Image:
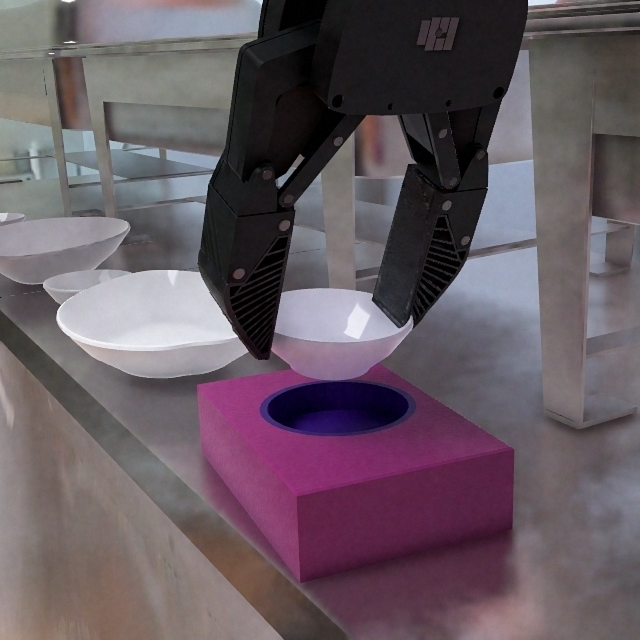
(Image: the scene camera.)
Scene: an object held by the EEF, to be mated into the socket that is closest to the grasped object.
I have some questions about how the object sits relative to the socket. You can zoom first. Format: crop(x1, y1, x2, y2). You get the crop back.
crop(200, 240, 480, 520)
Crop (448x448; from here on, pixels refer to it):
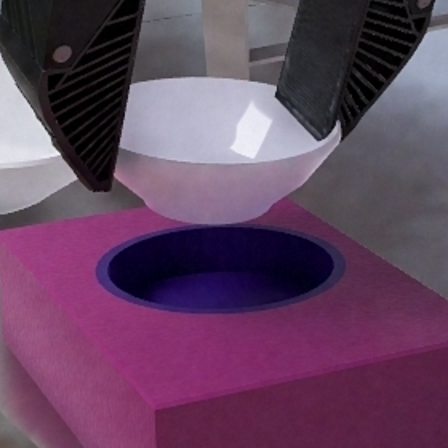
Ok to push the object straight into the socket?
Not yet. Swing the object's back end 4 degrees to the left and 4 degrees further from the camera, pivoting on its leading end. Move the object 3 mm to the right and 1 mm nearer to the camera. Then guide it straight in.
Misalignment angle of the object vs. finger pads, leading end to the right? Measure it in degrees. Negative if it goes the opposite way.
-1
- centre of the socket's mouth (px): (220, 265)
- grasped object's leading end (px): (207, 198)
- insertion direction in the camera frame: [0.03, 0.96, 0.27]
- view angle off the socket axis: 69 degrees
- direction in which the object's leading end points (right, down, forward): [-0.03, 0.94, 0.34]
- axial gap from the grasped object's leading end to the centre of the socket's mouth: 19 mm
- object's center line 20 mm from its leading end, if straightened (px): (205, 129)
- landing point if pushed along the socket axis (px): (209, 263)
